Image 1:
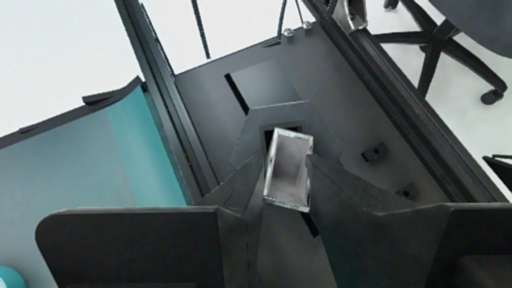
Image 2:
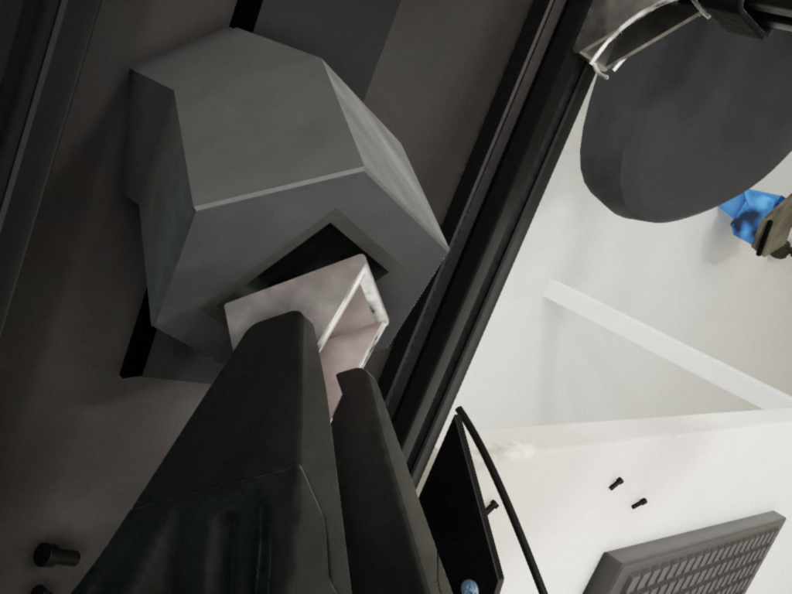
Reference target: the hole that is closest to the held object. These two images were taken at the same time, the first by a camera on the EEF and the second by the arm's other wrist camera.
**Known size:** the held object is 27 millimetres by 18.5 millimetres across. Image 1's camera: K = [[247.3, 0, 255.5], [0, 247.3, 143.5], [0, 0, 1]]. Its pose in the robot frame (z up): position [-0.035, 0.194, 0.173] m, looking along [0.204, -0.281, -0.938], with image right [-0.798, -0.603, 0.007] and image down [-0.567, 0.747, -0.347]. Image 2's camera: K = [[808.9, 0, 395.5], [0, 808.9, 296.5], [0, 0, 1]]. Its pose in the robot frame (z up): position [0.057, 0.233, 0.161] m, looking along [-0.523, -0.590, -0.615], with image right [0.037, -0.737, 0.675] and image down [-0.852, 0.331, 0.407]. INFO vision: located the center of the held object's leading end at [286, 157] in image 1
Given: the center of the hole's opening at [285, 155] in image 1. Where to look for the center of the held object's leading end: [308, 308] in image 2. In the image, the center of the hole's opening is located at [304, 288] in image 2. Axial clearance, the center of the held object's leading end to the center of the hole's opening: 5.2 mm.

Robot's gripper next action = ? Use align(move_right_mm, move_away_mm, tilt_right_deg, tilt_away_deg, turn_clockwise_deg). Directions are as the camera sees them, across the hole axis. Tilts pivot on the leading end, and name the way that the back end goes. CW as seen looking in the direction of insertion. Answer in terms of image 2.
align(0.2, -0.1, 0, 0, -22)

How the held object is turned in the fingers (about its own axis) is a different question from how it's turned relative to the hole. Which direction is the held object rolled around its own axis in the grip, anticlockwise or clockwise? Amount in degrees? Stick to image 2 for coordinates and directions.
clockwise, 15°
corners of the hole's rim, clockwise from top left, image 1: [263, 130], [301, 125], [307, 178], [270, 183]
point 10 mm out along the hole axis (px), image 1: [287, 159]
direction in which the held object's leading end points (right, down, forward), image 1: [0.03, -0.15, 0.99]
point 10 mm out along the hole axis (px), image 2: [315, 326]
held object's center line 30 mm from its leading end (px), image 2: [346, 439]
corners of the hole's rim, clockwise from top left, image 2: [216, 305], [330, 222], [389, 272], [282, 346]
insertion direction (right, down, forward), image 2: [-0.27, -0.72, 0.64]
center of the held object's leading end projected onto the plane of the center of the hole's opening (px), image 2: [303, 289]
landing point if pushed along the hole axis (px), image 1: [285, 155]

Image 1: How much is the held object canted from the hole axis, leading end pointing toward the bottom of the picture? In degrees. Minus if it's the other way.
0

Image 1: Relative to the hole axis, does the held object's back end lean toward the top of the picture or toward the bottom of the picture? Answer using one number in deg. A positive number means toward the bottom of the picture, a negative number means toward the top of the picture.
0
